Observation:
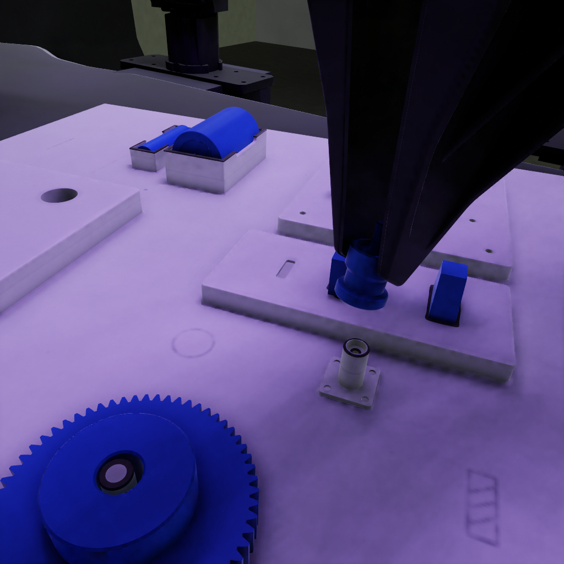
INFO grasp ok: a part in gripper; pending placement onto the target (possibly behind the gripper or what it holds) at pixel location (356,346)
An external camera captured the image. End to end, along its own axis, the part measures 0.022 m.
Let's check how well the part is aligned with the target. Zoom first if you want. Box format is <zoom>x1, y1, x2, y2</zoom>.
<zoom>260, 180, 480, 400</zoom>
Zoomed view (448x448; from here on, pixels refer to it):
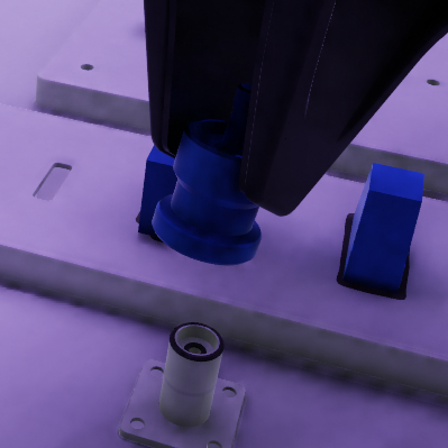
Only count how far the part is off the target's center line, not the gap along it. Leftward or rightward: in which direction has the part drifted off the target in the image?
Leftward
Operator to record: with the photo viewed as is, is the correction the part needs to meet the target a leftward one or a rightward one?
Rightward
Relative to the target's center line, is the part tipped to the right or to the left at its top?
Right
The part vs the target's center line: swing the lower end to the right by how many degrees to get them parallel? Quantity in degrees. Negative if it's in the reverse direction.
7.3
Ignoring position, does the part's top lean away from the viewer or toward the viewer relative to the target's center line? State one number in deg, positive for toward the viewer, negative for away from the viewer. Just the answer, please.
-10.7
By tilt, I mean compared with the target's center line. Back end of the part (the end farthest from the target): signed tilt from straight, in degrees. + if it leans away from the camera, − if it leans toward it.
10.7°
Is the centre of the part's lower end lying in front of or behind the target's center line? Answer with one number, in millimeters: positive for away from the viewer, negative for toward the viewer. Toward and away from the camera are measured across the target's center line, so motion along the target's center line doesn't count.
-3
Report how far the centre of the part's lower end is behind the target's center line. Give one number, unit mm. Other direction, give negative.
-3
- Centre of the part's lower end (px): [203, 238]
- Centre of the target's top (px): [197, 339]
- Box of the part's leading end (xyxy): [150, 212, 255, 267]
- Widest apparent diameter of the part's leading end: 109 px
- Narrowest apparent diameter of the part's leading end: 45 px
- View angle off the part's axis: 64.9°
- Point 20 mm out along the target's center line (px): [216, 235]
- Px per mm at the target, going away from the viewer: 4.4
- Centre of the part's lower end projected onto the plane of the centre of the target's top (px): [183, 351]
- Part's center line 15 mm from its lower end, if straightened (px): [219, 145]
